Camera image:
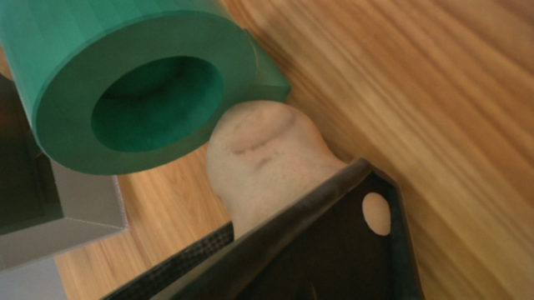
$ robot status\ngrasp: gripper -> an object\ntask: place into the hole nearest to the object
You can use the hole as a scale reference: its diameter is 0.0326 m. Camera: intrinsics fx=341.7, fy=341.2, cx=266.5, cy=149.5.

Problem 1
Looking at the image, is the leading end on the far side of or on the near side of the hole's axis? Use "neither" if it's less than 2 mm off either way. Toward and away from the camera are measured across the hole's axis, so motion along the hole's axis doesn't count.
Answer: far side

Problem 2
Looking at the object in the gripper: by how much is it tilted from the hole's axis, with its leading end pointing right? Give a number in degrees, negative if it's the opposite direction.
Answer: +1

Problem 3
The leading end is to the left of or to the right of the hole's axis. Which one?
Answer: right

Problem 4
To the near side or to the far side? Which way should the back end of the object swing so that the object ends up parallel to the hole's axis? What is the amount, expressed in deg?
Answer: near side, 1°
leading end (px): (233, 109)
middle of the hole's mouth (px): (163, 109)
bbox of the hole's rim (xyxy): [91, 56, 223, 152]
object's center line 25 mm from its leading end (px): (279, 181)
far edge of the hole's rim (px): (186, 136)
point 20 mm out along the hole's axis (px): (200, 175)
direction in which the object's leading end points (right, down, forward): [-0.51, -0.79, 0.35]
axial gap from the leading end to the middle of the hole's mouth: 1 mm
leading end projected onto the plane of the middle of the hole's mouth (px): (231, 106)
